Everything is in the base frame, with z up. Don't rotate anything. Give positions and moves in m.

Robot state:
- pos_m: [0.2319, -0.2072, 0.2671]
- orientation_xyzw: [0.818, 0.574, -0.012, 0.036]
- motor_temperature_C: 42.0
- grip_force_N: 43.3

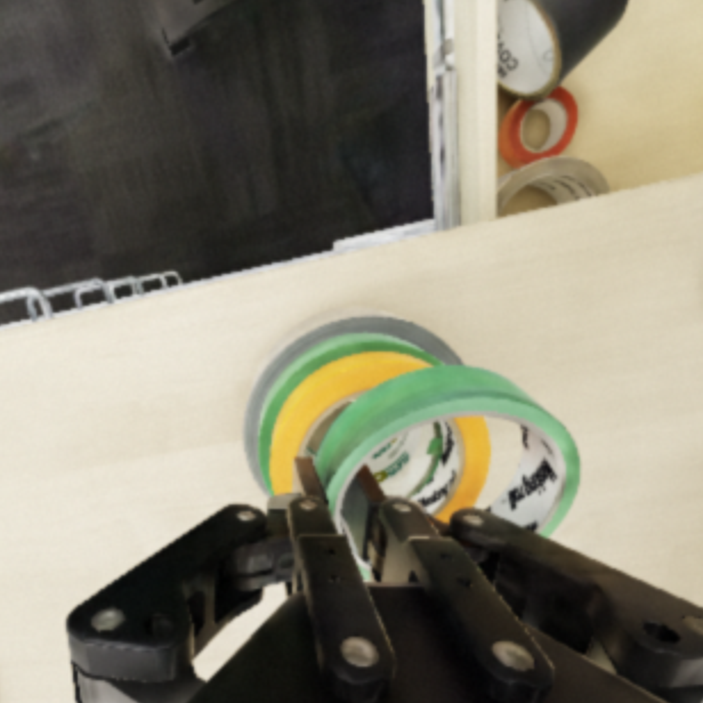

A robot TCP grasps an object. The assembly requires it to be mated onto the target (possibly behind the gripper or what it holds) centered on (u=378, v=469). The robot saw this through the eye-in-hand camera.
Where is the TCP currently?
[0.2319, -0.2072, 0.2671]
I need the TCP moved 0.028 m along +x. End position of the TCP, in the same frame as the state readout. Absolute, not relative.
[0.2599, -0.2072, 0.2671]
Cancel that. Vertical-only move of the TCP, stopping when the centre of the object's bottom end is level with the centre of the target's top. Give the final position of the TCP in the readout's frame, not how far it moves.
[0.2319, -0.2072, 0.2381]
